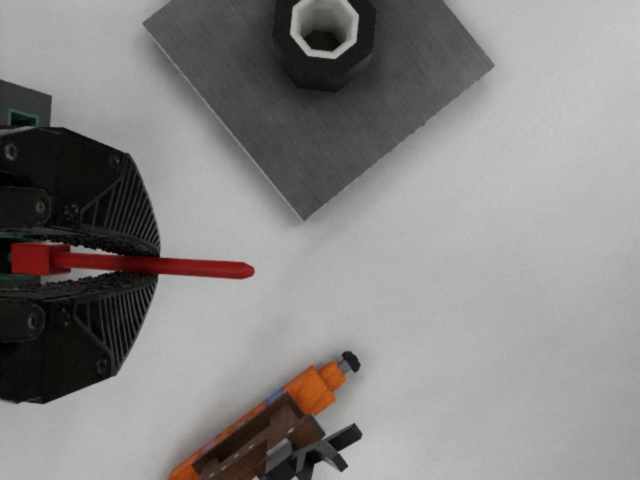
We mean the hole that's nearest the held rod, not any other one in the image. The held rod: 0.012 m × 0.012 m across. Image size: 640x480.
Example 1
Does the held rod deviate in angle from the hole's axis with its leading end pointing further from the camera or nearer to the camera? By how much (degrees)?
Nearer, 5°

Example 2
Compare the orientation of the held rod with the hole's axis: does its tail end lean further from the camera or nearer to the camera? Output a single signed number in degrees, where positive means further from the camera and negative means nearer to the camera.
5

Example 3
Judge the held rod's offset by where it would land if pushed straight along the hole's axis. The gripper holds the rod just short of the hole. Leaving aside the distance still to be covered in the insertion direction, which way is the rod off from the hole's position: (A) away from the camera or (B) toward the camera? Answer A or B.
B

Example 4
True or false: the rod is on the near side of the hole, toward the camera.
True

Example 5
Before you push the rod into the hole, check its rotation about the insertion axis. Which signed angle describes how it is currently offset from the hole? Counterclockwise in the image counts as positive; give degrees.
+5°

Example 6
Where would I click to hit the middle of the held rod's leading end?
(11, 256)

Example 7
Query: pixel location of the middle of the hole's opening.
(15, 257)

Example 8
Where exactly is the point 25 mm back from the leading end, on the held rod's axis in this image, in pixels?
(56, 259)

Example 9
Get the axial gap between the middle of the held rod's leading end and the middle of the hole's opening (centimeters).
0.46 cm

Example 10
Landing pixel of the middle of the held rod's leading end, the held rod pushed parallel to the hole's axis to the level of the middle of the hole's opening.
(4, 256)

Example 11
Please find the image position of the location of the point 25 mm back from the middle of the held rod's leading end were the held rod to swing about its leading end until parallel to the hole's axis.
(50, 259)
